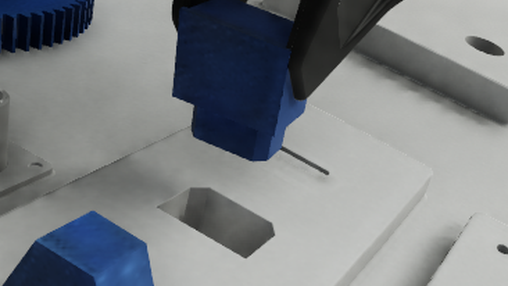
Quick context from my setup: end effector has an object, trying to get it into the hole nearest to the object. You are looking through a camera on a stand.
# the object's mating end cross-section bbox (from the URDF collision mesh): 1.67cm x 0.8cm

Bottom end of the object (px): (233, 141)
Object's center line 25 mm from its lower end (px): (252, 24)
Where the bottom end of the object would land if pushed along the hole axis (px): (222, 187)
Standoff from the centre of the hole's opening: 12 mm

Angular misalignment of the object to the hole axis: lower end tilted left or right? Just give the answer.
Right

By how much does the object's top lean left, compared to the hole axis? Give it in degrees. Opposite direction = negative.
4
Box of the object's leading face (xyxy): [191, 119, 280, 161]

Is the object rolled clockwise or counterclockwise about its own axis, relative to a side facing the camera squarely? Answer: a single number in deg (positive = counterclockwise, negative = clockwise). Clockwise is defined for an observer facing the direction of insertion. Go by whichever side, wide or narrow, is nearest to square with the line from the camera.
-27

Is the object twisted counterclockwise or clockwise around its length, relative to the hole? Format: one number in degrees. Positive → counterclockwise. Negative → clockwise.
5

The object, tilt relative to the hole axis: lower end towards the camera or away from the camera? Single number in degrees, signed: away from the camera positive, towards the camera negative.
1
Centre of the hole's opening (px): (221, 217)

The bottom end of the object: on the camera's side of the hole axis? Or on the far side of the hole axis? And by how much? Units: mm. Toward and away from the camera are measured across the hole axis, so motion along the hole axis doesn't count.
Far side, 9 mm

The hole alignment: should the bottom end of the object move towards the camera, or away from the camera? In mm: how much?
Towards, 9 mm
